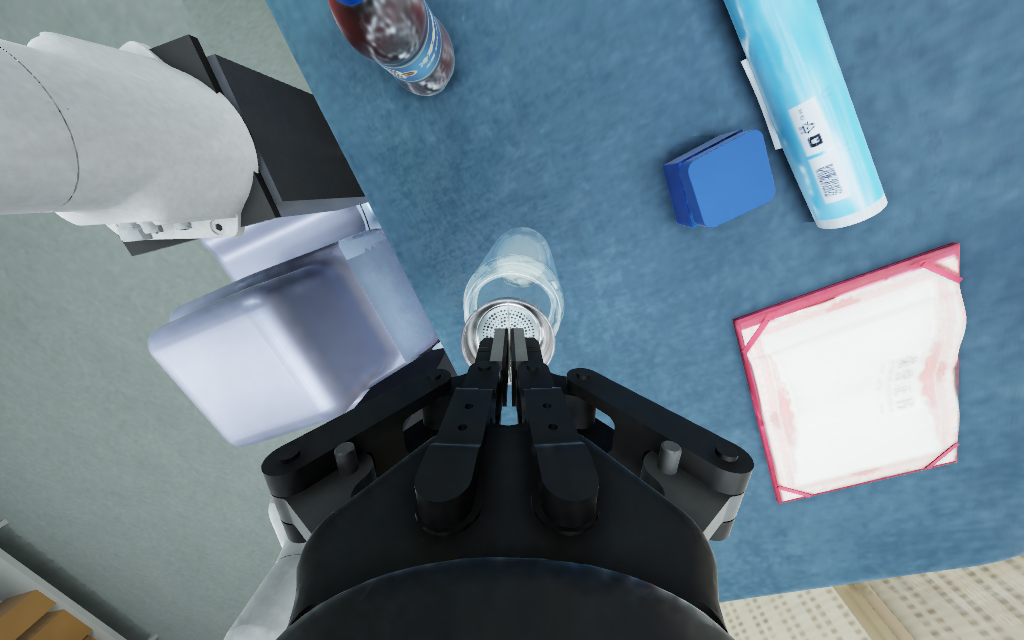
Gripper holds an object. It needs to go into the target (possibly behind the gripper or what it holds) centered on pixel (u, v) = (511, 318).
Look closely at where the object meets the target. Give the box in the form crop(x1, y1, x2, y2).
crop(440, 250, 590, 400)
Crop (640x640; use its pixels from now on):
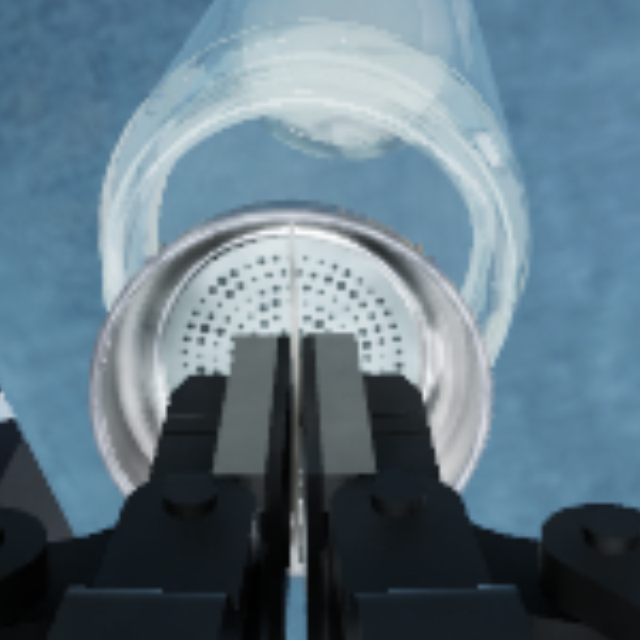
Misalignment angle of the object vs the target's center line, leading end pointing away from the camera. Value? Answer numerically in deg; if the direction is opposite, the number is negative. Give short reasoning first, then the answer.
If it were straight, the object would be seen about 25° from end-on
It's seen about 23° from end-on
Its back end leans 25 - 23 = 2° closer to the camera, so its leading end points farther from the camera
So: 2
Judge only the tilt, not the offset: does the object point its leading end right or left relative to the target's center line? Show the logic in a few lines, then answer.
Leading end at (292, 357)
10 mm back along its center line: (291, 387)
If it were straight, that would be at (286, 389)
The difference has a component of 4.4 px right
At about 7.62 px/mm, that's 4.4 / 7.62 = 0.6 mm
Its back end leans asin(0.6 / 10) = 3° that way, so its leading end points left
So: Left
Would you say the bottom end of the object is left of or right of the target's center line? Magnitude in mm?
0.2 mm left
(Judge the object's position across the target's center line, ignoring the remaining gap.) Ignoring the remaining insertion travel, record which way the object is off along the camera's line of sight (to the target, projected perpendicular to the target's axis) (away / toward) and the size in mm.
Away, 6.1 mm
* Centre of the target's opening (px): (305, 290)
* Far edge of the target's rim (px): (276, 450)
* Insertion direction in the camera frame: [0.07, -0.38, 0.92]
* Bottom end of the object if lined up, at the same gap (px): (300, 317)
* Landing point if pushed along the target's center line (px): (297, 329)
